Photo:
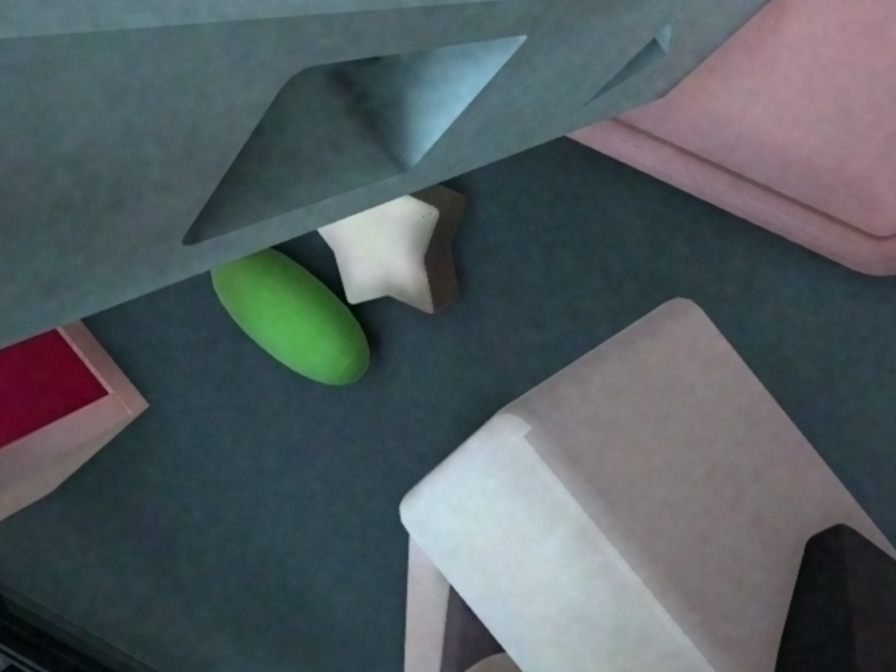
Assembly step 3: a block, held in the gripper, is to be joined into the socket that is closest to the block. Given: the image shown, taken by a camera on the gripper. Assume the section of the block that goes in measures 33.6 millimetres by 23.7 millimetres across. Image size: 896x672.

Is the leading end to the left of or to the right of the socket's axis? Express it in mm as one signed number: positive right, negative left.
-2
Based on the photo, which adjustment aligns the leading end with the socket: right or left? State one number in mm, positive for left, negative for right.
-2
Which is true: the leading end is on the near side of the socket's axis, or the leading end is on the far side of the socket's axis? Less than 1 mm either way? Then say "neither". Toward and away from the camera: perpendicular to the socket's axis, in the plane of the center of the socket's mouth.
neither
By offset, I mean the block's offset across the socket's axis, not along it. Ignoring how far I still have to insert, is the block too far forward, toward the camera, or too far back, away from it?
It's too far back.
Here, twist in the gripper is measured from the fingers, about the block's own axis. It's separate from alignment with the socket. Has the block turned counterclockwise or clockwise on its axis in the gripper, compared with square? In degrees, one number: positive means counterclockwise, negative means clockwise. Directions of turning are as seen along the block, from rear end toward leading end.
-1
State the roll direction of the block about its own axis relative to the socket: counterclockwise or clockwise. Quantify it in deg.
Counterclockwise, 3°
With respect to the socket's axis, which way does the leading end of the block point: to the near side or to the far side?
Far side
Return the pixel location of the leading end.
(542, 389)
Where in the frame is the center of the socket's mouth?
(367, 133)
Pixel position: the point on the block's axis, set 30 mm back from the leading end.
(721, 612)
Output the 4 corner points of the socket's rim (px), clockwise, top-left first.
(295, 68), (534, 33), (409, 170), (169, 252)
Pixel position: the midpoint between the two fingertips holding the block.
(753, 602)
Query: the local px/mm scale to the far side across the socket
3.3
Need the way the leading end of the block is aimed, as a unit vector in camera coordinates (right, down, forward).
[-0.62, -0.78, -0.02]
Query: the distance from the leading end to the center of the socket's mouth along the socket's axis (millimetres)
30 mm
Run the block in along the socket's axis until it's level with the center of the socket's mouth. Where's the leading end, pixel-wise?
(352, 146)
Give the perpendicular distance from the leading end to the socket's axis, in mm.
2 mm
